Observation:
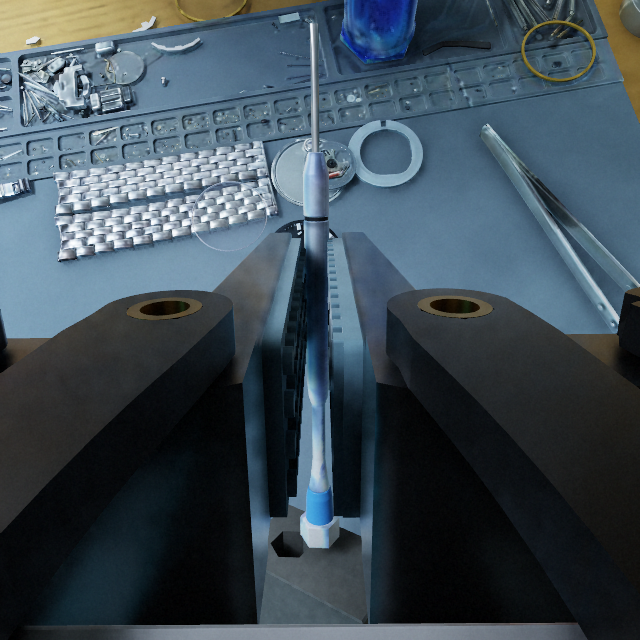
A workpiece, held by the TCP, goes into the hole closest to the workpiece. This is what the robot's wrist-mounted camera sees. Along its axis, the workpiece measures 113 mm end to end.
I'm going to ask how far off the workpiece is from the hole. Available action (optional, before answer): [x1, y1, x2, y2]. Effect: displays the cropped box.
[190, 390, 400, 600]
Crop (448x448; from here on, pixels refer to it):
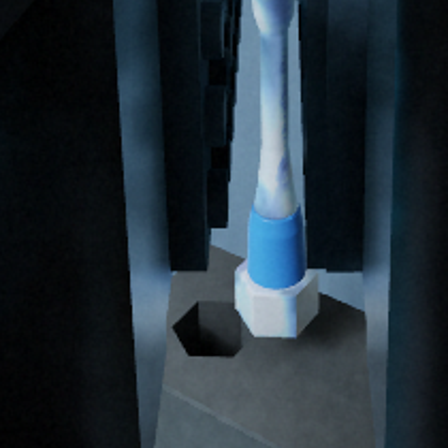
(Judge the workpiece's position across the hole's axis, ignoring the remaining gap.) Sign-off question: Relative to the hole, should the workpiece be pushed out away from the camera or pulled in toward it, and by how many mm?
Out away from the camera, 3.1 mm
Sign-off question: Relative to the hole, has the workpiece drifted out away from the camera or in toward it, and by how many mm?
In toward the camera, 3.1 mm
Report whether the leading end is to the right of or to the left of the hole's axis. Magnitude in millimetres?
7.4 mm right
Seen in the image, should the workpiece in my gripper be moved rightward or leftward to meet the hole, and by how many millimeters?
Leftward, 7.4 mm
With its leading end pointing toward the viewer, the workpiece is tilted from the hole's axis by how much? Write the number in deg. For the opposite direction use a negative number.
0.7
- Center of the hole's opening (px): (215, 328)
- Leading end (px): (277, 312)
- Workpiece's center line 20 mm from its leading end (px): (275, 164)
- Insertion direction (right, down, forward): [0.02, 0.94, 0.33]
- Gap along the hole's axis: 4.6 mm
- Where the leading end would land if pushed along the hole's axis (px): (278, 344)
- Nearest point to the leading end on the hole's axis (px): (213, 297)
